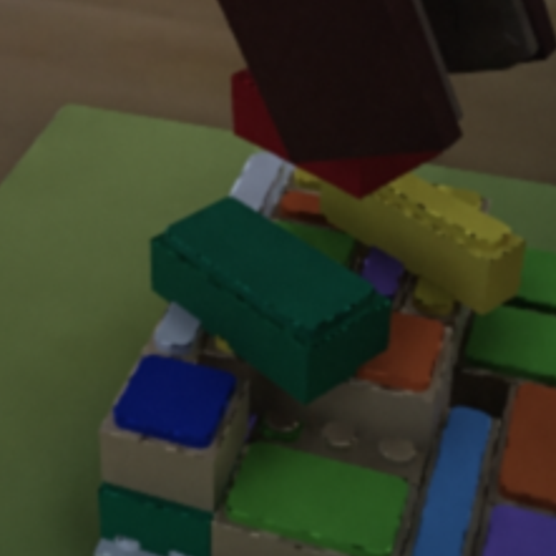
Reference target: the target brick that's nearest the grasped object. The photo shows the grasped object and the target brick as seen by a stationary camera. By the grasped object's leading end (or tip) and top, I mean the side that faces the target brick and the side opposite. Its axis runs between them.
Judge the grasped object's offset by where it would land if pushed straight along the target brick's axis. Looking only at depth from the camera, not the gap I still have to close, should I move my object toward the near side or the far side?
Toward the near side.

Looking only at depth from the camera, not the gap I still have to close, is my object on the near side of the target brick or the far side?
It's on the far side.

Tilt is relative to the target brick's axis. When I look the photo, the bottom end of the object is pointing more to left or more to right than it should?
right

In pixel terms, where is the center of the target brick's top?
(266, 257)

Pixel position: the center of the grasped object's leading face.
(335, 143)

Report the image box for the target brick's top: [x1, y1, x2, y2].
[159, 192, 382, 332]

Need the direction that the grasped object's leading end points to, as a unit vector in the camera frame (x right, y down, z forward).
[0.12, 0.86, 0.49]

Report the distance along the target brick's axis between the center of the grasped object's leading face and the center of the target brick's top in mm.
13.7 mm
